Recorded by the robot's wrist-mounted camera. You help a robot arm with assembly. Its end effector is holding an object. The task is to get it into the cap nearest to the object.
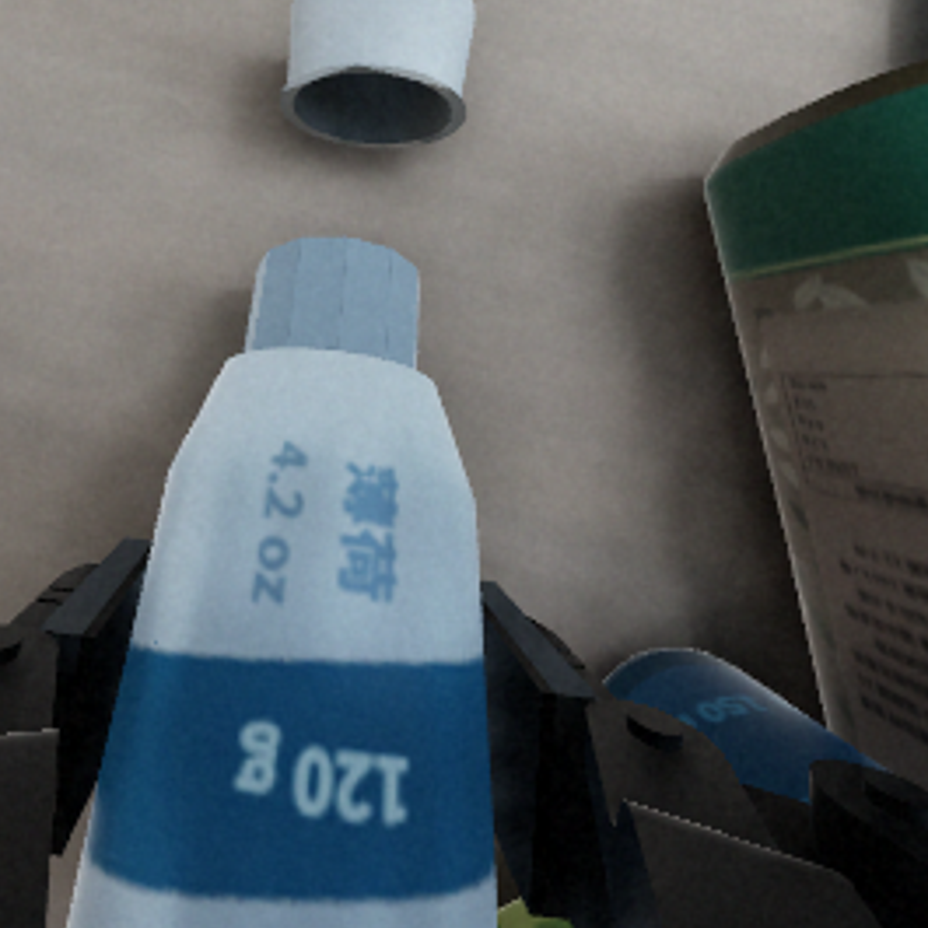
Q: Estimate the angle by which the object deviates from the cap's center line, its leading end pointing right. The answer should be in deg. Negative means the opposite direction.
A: -1.2
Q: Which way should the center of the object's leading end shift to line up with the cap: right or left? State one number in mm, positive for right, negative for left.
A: +3
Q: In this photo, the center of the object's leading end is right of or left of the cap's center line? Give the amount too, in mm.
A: left, 3 mm
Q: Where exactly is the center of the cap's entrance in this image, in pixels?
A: [370, 112]
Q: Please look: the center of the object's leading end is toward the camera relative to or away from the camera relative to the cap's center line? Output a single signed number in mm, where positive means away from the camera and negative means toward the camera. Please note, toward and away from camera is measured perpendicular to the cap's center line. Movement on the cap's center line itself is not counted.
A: -2
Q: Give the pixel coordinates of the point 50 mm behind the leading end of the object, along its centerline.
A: [313, 548]
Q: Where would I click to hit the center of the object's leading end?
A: [338, 277]
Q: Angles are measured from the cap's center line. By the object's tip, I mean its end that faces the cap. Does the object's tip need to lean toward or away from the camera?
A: It needs to lean toward the camera.
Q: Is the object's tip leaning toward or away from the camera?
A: It's leaning away from the camera.
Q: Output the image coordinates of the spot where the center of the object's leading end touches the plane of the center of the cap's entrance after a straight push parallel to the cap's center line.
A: [357, 107]
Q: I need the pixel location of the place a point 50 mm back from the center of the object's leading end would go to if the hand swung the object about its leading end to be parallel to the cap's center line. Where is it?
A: [309, 536]
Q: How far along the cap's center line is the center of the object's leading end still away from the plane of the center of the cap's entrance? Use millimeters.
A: 37 mm
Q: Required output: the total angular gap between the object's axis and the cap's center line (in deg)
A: 18.8°
